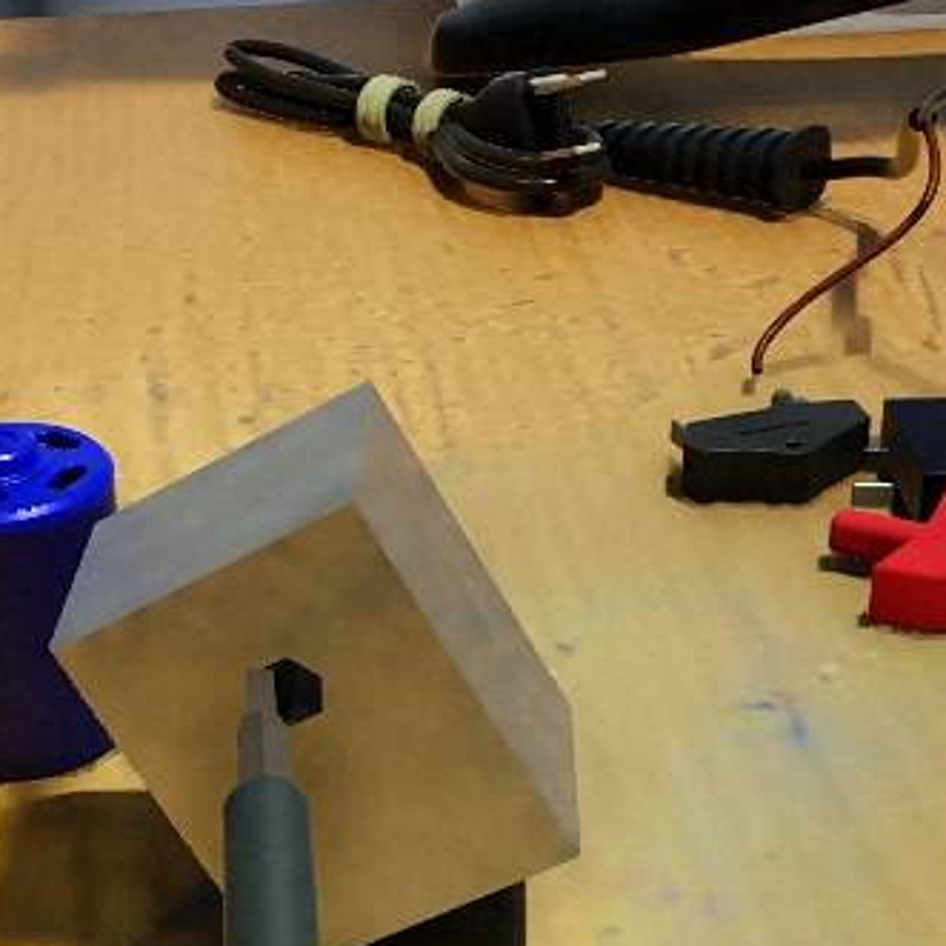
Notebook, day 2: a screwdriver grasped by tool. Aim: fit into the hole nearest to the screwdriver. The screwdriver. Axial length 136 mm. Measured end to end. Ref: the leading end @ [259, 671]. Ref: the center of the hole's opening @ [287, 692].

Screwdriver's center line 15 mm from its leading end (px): [264, 784]
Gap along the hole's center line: 2.2 mm
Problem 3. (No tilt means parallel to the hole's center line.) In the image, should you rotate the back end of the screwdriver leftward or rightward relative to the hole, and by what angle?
Leftward, 8°
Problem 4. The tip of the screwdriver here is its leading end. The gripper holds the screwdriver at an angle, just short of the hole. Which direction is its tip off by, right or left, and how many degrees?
Left, 8 degrees
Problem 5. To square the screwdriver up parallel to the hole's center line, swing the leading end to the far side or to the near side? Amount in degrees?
7° to the far side
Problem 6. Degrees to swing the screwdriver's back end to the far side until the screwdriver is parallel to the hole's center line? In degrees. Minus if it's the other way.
-7
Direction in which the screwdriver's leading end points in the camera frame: [0.02, -0.60, 0.80]
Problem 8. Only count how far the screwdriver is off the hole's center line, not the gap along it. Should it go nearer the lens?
No
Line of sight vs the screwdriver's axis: 39°
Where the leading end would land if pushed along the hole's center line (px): [261, 659]
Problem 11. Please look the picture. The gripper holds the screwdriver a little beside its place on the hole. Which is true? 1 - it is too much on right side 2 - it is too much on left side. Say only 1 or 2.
2
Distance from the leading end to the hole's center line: 4.1 mm
